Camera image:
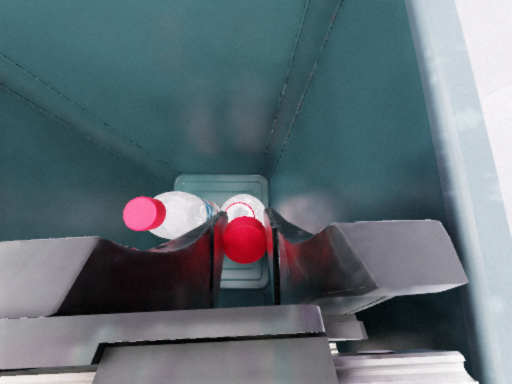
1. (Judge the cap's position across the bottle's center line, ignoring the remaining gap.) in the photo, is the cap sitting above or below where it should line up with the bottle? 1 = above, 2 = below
2

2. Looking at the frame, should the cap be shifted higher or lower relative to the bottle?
Higher

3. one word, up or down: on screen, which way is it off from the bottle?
down

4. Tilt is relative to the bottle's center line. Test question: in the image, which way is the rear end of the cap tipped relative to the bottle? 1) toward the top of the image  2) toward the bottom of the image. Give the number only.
2

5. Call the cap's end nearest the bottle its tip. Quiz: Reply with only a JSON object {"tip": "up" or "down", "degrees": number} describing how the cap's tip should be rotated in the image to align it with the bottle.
{"tip": "down", "degrees": 25.1}

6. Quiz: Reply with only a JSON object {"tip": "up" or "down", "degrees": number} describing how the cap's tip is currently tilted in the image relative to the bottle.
{"tip": "up", "degrees": 25.1}

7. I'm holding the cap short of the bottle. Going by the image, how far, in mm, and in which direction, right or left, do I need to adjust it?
8.6 mm, left
